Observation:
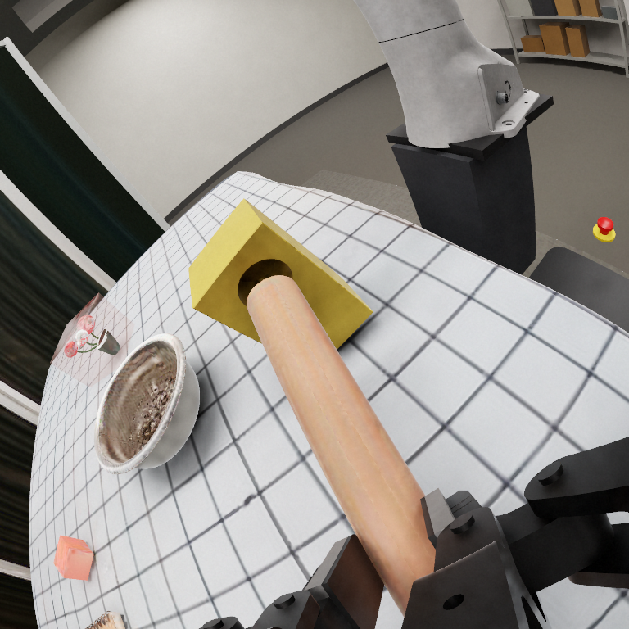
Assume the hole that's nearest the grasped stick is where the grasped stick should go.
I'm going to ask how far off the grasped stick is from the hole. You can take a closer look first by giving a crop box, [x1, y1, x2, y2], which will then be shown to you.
[100, 170, 400, 470]
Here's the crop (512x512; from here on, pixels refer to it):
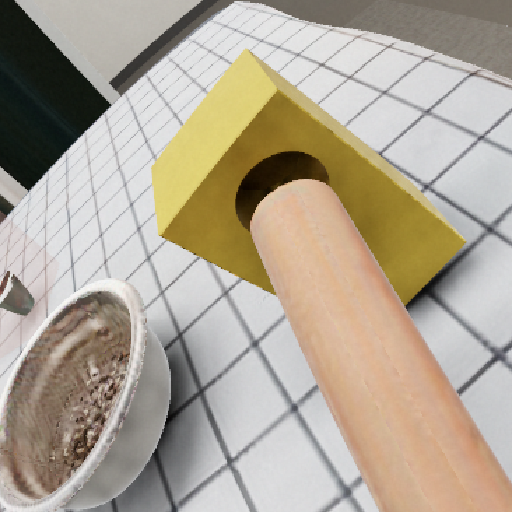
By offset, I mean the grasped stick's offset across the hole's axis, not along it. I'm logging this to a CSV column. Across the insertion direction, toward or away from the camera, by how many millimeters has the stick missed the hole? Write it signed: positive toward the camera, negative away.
6.4
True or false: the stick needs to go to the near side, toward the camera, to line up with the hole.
False
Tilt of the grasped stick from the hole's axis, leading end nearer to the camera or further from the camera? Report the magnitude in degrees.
nearer, 13 degrees
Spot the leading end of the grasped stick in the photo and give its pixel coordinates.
(290, 210)
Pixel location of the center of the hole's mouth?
(283, 196)
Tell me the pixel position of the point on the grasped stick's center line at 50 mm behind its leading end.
(363, 349)
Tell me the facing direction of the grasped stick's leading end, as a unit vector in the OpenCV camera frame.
[-0.42, -0.70, 0.58]
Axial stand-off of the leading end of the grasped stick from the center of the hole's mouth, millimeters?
18.2 mm
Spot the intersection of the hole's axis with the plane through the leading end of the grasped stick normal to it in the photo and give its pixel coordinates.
(298, 226)
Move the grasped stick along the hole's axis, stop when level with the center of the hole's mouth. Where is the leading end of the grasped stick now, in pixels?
(275, 181)
